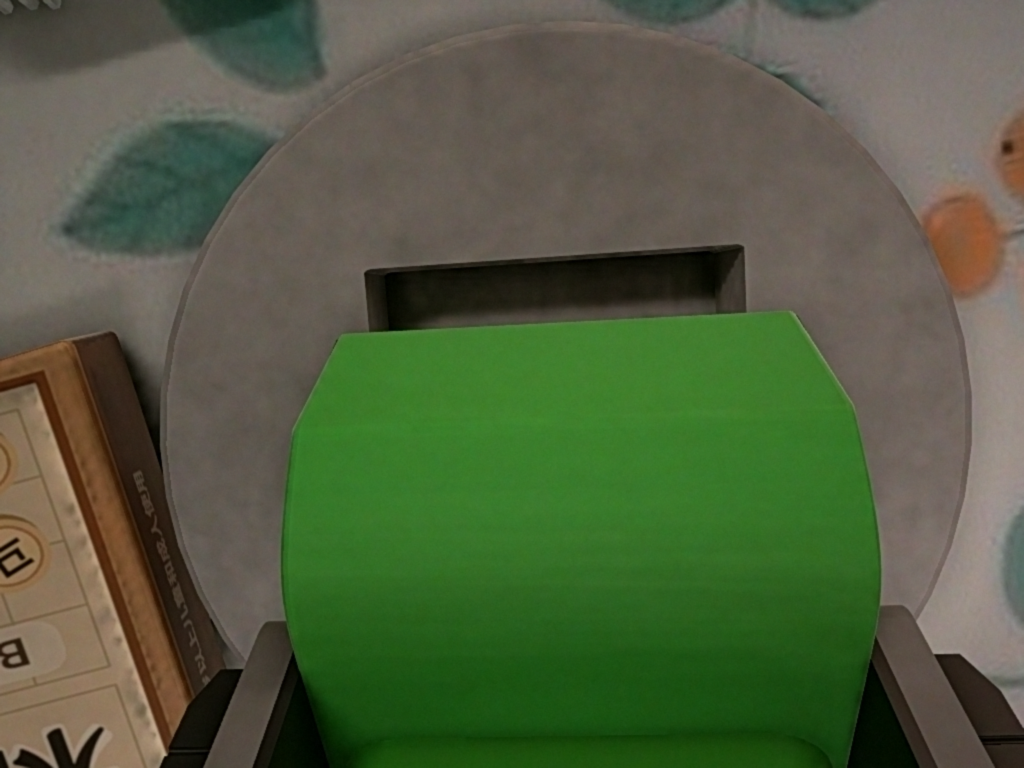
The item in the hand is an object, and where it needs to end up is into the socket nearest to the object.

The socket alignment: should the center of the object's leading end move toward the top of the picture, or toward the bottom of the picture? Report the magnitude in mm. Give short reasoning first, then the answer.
Leading end at (571, 503), socket at (564, 445)
Gap along the axis ≈ 15.3 mm
Pushed straight in, it lands at (565, 480)
Its miss has a component of 35.1 px toward the bottom of the picture
Scale that way ≈ 5.64 px/mm
Offset = 35.1 / 5.64 = 6.2 mm
Final answer: up, 6.2 mm

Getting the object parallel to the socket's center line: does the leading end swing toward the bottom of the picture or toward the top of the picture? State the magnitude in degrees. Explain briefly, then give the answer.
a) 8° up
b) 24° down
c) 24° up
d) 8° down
Leading end at (571, 503)
30 mm back along its center line: (577, 658)
If it were straight, that would be at (588, 570)
The difference has a component of 96.3 px toward the bottom of the picture
At about 8.0 px/mm, that's 96.3 / 8.0 = 12.0 mm
Its rear end leans asin(12.0 / 30) = 24° that way, so its leading end points toward the top of the picture
Final answer: b

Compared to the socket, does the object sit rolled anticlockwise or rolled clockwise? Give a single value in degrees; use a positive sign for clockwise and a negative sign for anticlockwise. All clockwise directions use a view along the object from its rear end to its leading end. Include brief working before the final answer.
Across its leading end, its midline runs from (374, 510) to (774, 496)
Matched to the socket, that would run from (374, 510) to (774, 496)
So it's rolled about 0°
Final answer: 0

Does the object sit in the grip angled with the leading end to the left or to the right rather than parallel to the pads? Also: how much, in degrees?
0°

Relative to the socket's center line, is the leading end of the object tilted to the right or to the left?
right

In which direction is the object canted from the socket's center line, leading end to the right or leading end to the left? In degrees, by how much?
right, 2°

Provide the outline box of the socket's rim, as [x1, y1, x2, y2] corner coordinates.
[363, 243, 756, 635]

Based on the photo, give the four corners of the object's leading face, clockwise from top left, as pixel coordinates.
(337, 332), (796, 309), (758, 640), (403, 648)

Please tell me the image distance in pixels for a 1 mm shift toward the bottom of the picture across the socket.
5.7

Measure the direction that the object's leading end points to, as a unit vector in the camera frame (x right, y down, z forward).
[0.04, -0.50, 0.86]

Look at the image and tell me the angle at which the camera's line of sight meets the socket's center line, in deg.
11°

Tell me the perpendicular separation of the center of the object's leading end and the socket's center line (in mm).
6.2 mm
